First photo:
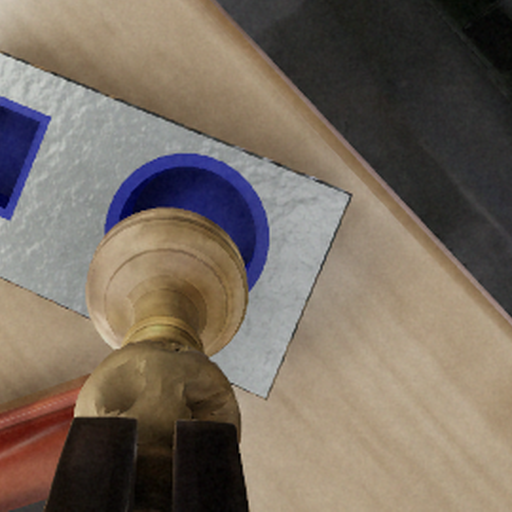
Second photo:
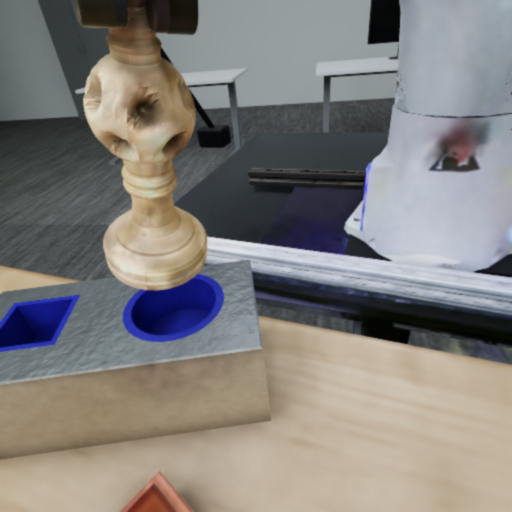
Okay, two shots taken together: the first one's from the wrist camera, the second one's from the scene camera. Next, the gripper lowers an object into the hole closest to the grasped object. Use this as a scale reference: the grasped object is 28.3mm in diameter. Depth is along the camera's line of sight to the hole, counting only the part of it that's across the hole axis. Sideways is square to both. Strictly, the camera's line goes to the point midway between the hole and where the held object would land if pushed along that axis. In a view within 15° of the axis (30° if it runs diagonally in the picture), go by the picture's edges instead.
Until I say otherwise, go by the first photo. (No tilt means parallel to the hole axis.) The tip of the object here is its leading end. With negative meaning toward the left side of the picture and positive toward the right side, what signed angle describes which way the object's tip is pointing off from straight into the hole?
-6°
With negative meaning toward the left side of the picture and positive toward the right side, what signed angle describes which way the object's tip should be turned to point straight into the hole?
+6°
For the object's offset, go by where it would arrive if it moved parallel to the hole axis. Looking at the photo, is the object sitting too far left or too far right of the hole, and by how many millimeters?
Too far left, 0.8 mm
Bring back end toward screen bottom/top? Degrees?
Toward screen top, 17°
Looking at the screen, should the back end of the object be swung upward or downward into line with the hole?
upward
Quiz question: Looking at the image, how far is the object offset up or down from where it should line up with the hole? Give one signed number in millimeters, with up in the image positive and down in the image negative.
-5.4 mm
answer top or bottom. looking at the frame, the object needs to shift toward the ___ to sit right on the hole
top
